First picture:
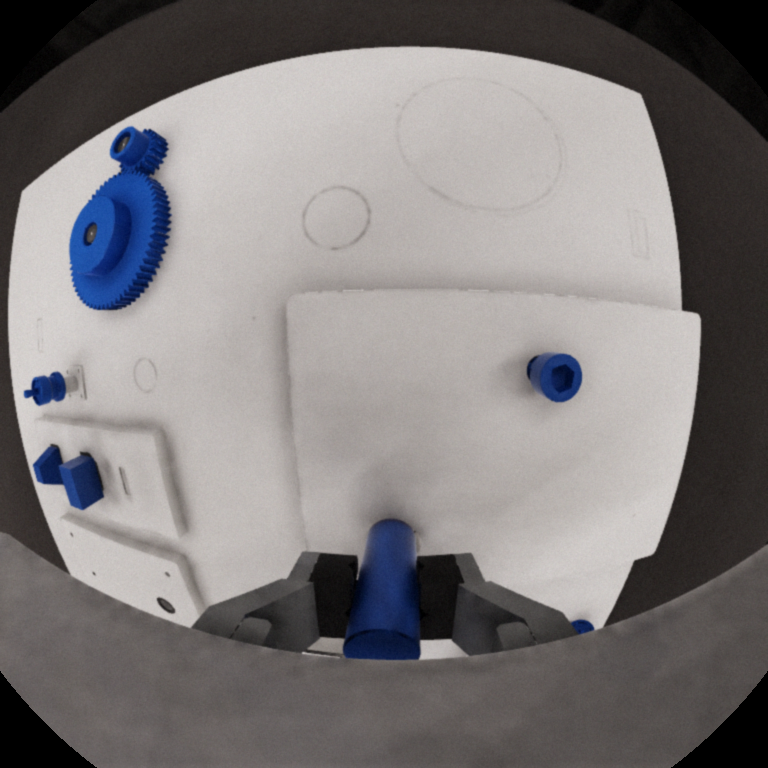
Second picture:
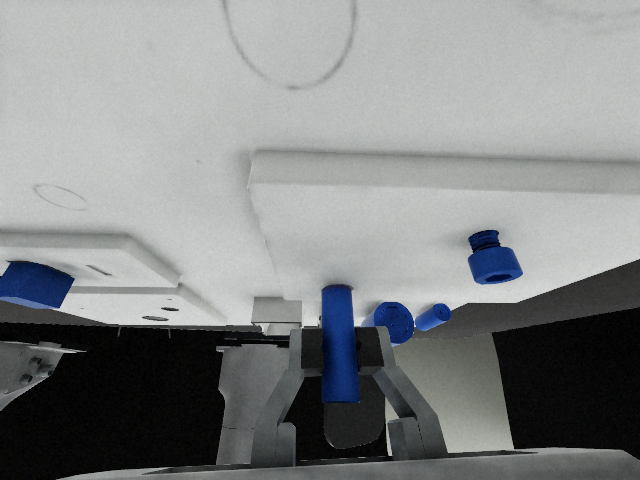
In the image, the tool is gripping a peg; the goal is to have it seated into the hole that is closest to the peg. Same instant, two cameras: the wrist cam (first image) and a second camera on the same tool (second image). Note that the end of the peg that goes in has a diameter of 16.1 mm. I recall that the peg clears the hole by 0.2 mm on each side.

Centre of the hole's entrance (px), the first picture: (396, 544)
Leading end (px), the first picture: (391, 538)
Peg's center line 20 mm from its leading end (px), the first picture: (388, 573)
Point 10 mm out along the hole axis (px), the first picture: (395, 562)
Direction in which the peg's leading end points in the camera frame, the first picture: [0.06, -0.07, 1.00]
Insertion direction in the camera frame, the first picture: [0.06, -0.16, 0.99]
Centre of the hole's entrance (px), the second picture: (338, 289)
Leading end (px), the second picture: (336, 290)
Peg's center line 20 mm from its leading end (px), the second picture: (338, 328)
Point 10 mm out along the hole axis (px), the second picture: (339, 307)
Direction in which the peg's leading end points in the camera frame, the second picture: [-0.01, -0.82, 0.57]
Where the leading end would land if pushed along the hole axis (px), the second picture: (336, 287)
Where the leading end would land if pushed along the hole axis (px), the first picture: (391, 536)
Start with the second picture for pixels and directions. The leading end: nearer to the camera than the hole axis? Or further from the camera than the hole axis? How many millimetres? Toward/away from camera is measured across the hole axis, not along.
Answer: 4 mm nearer
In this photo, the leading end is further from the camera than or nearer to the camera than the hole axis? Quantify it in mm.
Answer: 4 mm nearer
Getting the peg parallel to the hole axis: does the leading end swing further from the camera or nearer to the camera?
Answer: Nearer
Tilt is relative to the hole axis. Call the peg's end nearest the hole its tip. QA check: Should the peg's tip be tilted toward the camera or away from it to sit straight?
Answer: The tip should be tilted 5° toward the camera.
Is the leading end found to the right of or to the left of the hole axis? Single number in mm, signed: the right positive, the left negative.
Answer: -1
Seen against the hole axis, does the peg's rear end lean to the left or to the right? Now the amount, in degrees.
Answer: 1 degree right
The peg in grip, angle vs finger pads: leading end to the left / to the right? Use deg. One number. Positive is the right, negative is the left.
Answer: 2
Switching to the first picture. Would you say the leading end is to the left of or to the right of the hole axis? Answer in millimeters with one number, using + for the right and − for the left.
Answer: -2
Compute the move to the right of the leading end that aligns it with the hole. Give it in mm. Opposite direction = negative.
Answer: 2
